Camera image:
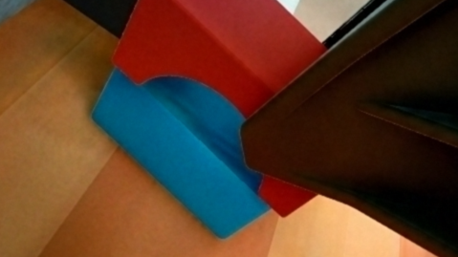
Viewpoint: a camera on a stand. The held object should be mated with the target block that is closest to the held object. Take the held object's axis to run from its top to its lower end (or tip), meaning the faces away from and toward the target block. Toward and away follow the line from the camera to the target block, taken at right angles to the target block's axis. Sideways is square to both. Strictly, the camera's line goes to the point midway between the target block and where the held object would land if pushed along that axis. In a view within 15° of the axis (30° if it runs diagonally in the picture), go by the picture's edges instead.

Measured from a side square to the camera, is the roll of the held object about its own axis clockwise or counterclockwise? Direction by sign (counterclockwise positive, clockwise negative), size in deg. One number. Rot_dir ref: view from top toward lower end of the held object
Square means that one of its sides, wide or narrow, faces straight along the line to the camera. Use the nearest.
-3

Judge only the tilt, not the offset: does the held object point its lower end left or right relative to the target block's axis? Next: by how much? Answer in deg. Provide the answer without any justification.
right, 1°

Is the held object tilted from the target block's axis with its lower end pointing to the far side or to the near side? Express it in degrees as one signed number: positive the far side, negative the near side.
1

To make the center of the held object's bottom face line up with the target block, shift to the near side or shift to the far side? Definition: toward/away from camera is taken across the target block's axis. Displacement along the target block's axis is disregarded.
far side
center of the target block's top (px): (225, 109)
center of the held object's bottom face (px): (227, 113)
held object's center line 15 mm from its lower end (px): (254, 82)
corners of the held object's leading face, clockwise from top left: (108, 61), (179, 20), (321, 154), (282, 220)
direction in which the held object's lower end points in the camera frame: [-0.55, 0.51, 0.67]
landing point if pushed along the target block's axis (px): (223, 117)
